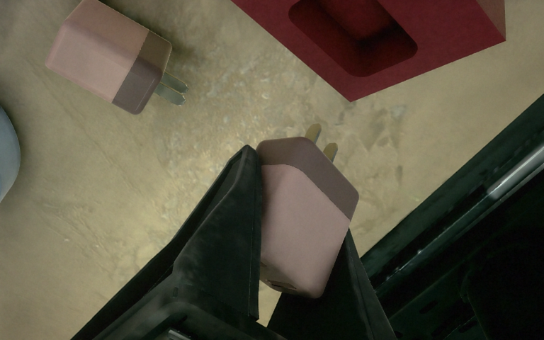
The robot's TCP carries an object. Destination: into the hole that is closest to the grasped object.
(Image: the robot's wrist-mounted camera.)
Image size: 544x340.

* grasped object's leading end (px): [325, 134]
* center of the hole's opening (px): [353, 32]
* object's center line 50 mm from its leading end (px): [278, 244]
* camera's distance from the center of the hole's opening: 19.1 cm
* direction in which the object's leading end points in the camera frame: [0.38, -0.82, 0.42]
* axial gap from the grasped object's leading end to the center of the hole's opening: 26 mm
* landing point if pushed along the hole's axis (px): [333, 84]
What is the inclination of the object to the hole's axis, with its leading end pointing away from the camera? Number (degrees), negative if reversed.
-1
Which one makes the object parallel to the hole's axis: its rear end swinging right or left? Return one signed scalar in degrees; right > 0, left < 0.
+11
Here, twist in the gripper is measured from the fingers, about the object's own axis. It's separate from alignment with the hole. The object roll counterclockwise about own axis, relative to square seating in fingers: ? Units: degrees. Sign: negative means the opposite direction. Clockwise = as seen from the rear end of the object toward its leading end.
-12
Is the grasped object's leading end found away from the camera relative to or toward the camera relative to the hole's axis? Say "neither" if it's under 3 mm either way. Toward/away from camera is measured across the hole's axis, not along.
away
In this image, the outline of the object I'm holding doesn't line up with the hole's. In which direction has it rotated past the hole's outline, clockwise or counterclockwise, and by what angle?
Clockwise, 7°.
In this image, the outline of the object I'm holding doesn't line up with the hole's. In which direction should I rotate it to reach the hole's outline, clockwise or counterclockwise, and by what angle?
Counterclockwise, 7°.
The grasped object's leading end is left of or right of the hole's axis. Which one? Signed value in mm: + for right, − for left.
-4
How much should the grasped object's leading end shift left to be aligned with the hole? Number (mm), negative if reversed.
-4
